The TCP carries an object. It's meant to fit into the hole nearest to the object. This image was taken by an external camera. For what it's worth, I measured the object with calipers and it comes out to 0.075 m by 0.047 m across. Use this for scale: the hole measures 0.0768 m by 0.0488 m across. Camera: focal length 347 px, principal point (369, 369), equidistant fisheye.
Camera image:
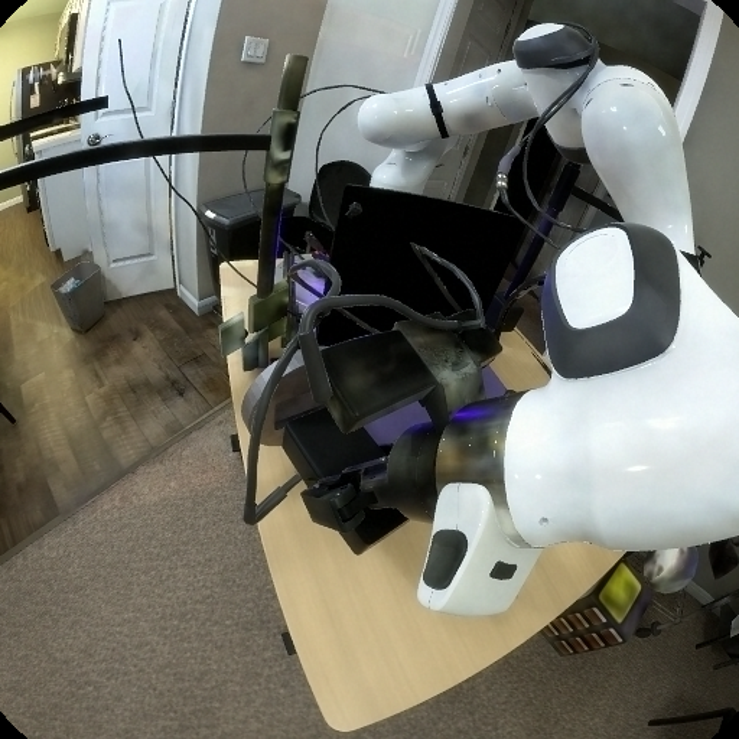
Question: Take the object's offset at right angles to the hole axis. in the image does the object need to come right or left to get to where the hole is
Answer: right

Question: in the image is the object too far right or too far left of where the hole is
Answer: too far left

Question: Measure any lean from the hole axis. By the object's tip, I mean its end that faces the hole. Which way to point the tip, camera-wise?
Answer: Away from the camera.
